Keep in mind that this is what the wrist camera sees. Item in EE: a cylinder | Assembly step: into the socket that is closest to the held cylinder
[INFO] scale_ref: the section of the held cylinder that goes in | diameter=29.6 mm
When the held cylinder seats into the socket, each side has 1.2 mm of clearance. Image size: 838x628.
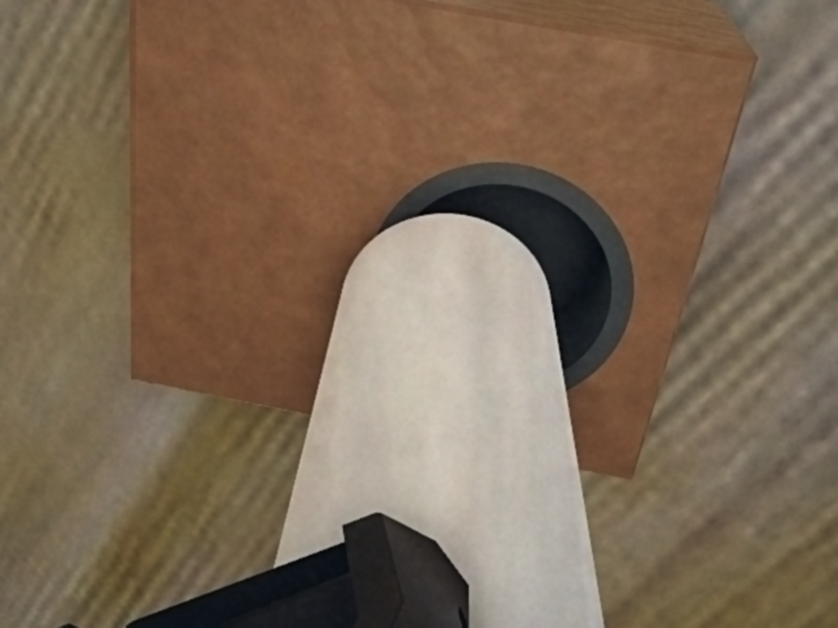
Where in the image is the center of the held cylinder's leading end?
x=445, y=309
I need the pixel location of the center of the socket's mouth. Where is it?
x=497, y=290
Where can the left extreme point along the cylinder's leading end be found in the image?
x=342, y=290
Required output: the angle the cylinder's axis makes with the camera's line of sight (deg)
28°
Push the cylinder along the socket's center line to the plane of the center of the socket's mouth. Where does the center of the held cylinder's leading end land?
x=449, y=296
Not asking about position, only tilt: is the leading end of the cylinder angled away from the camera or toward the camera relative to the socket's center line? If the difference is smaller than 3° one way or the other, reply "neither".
neither
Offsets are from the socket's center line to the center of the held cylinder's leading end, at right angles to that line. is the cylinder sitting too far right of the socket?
no
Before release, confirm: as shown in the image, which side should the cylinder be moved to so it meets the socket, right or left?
Right
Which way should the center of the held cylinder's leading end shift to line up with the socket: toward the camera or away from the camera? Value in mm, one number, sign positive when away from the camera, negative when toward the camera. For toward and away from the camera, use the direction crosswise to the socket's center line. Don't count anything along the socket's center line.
-2.7
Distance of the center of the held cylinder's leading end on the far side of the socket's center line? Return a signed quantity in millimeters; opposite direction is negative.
2.7
